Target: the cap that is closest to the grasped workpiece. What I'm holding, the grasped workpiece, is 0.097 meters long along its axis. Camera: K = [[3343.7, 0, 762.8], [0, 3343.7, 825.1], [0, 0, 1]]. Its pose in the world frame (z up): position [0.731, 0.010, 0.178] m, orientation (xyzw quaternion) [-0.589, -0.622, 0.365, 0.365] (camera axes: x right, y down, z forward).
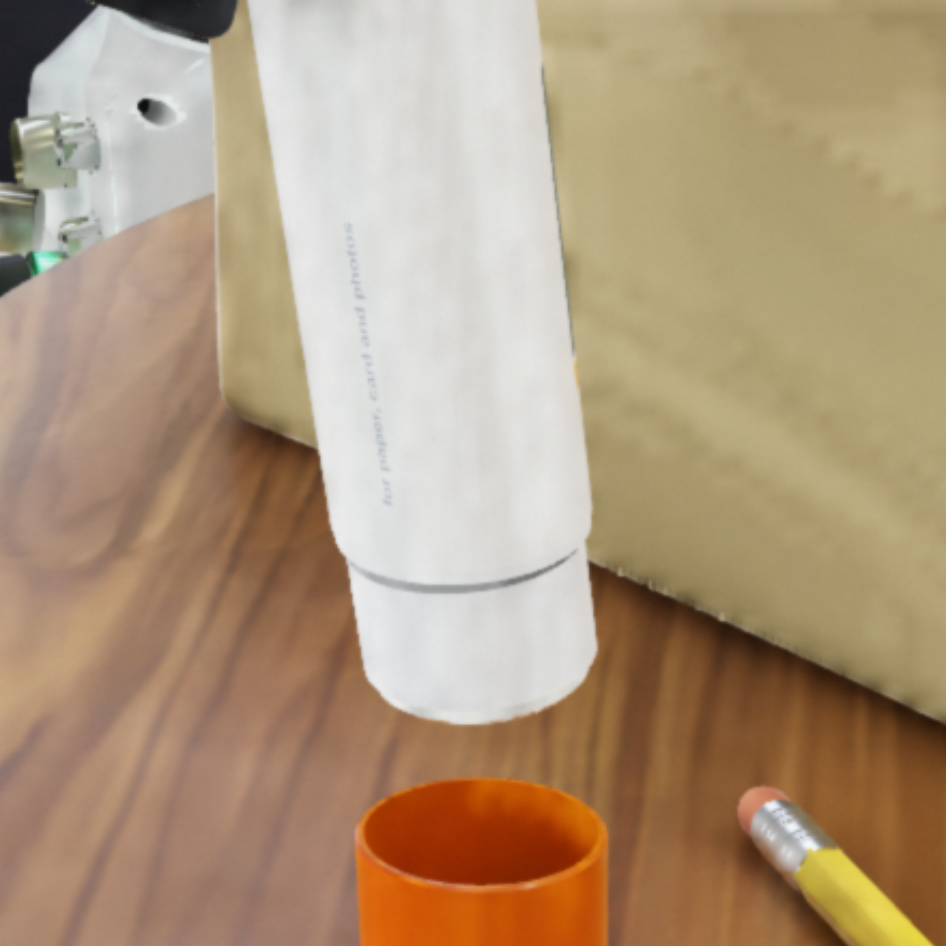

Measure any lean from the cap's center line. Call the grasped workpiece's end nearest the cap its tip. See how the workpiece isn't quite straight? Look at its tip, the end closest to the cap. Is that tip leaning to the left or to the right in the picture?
Right

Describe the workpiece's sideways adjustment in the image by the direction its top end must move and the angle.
Right, 5°

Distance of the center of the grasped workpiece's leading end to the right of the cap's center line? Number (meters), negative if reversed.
0.0005

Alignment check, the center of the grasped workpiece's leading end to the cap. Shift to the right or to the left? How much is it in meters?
0.0005 m left

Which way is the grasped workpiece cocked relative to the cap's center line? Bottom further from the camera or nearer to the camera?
further

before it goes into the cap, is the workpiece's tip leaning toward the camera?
no

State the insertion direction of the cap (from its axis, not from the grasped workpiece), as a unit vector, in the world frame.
[0.00, 0.00, -1.00]

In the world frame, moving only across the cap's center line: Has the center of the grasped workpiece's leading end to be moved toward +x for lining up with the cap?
no

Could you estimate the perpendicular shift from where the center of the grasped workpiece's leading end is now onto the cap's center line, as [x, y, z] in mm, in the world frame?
[-1.9, -0.8, 0.0]

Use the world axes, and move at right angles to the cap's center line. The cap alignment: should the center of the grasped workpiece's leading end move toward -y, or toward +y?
-y

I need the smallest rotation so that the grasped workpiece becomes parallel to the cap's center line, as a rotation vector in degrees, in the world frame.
[-5, -3, 0]

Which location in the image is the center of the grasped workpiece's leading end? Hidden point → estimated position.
(483, 678)

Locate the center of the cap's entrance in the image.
(481, 832)

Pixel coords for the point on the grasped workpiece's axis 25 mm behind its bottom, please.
(458, 464)

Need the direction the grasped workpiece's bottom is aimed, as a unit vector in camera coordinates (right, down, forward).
[0.06, 0.85, 0.52]

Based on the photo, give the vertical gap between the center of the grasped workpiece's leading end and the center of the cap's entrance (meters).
0.0196

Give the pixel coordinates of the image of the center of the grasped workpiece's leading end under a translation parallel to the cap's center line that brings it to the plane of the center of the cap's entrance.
(486, 841)

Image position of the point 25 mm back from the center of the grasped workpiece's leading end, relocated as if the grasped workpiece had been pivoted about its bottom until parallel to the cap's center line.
(480, 458)
